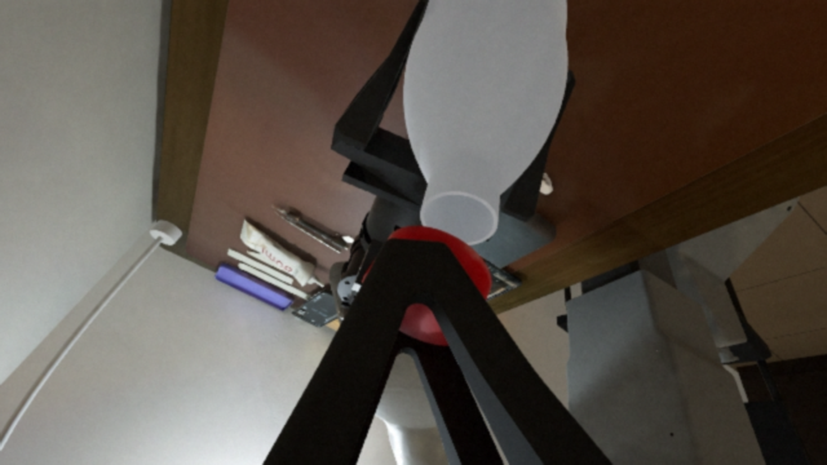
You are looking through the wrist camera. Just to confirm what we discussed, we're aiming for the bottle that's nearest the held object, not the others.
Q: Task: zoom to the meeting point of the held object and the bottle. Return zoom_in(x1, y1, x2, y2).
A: zoom_in(340, 140, 540, 340)
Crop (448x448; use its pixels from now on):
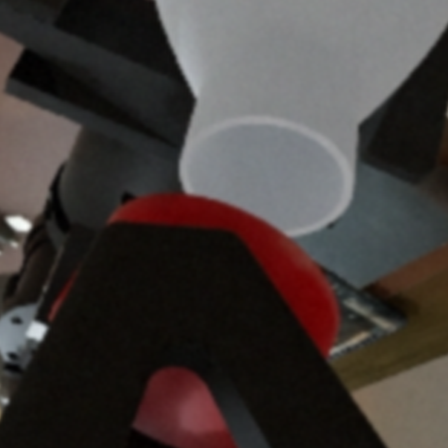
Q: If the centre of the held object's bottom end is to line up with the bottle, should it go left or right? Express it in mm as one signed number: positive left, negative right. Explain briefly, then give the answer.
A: Leading end at (217, 284), bottle at (264, 182)
Gap along the axis ≈ 20.3 mm
Pushed straight on, it lands at (242, 168)
Its miss has a component of 23.8 px left
Scale that way ≈ 7.15 px/mm
Offset = 23.8 / 7.15 = 3.3 mm
Answer: -3.3
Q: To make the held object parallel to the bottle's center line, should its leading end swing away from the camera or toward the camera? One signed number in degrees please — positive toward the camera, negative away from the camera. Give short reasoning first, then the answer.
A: Leading end at (217, 284)
10 mm back along its center line: (184, 348)
If it were straight, that would be at (201, 354)
The difference has a component of 0.5 px toward the camera
At about 4.39 px/mm, that's 0.5 / 4.39 = 0.1 mm
Its back end leans asin(0.1 / 10) = 1° that way, so its leading end points away from the camera
Answer: +1
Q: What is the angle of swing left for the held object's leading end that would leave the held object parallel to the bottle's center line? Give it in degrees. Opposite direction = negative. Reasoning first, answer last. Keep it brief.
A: Leading end at (217, 284)
10 mm back along its center line: (184, 348)
If it were straight, that would be at (201, 354)
The difference has a component of 18.3 px left
At about 8.66 px/mm, that's 18.3 / 8.66 = 2.1 mm
Its back end leans asin(2.1 / 10) = 12° that way, so its leading end points right
Answer: +12
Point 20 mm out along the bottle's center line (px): (241, 297)
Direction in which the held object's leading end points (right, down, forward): [0.42, -0.67, 0.61]
